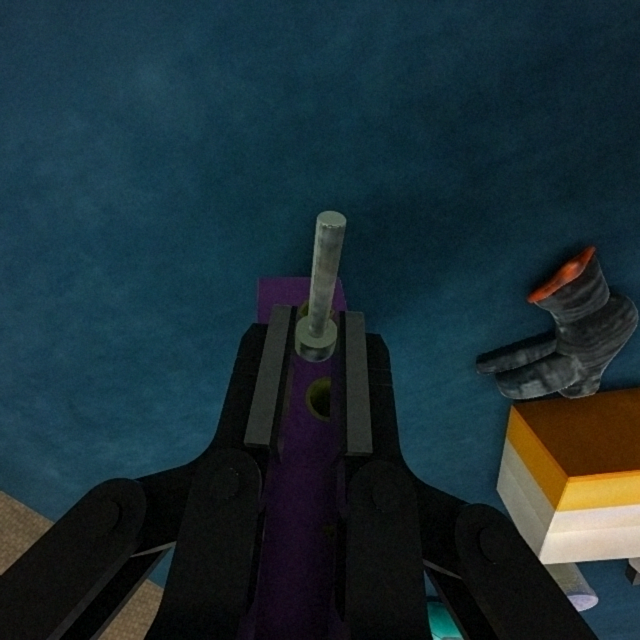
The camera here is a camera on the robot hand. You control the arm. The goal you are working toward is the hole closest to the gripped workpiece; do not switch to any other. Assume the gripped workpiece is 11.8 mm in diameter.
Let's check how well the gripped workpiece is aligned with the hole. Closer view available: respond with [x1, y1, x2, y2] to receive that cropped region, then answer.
[200, 170, 470, 440]
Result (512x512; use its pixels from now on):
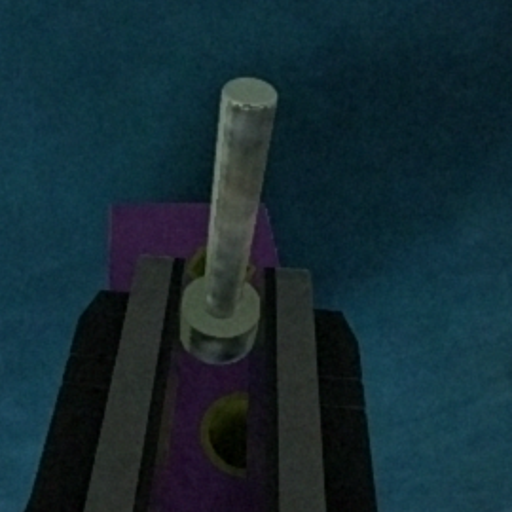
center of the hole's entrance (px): [245, 432]
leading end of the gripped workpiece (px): [217, 333]
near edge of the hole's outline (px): [238, 468]
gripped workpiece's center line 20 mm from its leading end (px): [229, 244]
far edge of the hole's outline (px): [250, 400]
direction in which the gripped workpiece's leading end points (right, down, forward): [-0.09, 0.64, 0.76]
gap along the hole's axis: 30.1 mm
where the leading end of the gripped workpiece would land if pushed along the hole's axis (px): [205, 419]
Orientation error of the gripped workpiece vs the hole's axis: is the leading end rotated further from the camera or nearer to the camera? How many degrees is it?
0°
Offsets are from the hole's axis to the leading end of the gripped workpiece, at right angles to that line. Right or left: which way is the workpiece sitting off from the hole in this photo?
left
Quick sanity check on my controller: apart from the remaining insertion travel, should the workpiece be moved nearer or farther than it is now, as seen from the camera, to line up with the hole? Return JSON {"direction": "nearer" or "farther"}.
{"direction": "nearer"}
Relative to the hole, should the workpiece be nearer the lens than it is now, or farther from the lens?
Nearer
